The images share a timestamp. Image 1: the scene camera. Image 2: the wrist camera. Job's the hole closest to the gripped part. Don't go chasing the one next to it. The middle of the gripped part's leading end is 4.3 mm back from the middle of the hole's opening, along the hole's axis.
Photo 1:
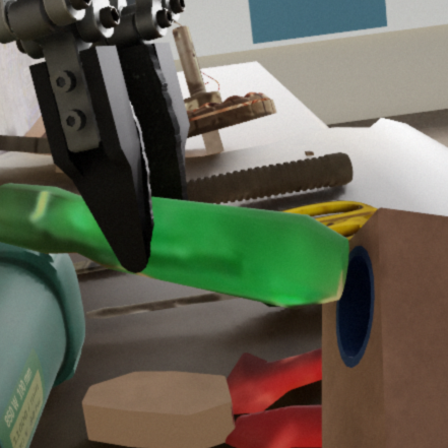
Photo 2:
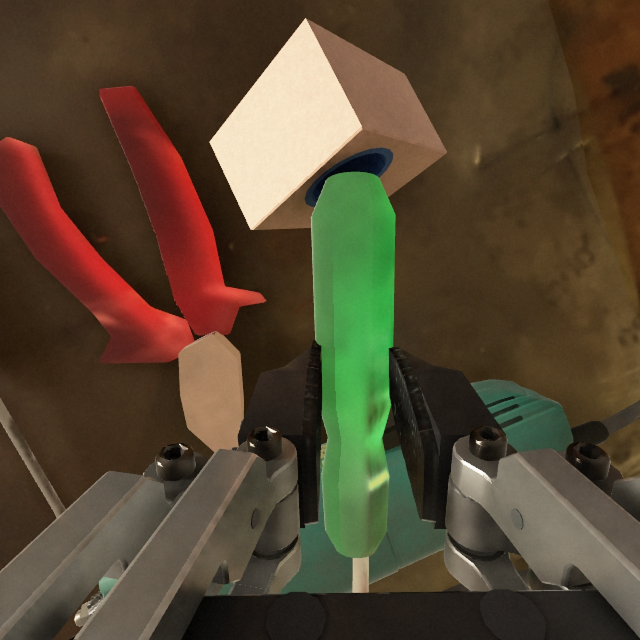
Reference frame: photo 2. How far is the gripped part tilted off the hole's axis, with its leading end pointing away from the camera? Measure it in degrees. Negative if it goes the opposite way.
-1
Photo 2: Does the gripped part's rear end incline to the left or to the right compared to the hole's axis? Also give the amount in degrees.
left, 26 degrees
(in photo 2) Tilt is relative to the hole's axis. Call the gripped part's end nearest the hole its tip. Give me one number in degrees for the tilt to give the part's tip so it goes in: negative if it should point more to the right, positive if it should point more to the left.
+26°
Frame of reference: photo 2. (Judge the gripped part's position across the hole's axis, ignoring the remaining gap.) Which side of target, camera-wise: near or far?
Near.
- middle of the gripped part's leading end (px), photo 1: [343, 268]
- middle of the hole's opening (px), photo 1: [353, 305]
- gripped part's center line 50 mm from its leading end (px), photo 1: [165, 240]
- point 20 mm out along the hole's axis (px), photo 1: [278, 296]
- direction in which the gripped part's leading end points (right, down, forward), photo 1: [0.93, 0.10, -0.35]
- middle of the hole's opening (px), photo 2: [348, 179]
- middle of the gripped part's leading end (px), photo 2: [352, 180]
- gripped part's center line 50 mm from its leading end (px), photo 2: [353, 348]
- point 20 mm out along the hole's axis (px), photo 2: [376, 234]
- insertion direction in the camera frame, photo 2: [-0.43, -0.90, 0.11]
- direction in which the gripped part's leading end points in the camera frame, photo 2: [-0.01, -1.00, 0.00]
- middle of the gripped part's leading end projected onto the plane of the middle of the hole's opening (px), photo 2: [346, 168]
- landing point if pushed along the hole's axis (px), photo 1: [359, 270]
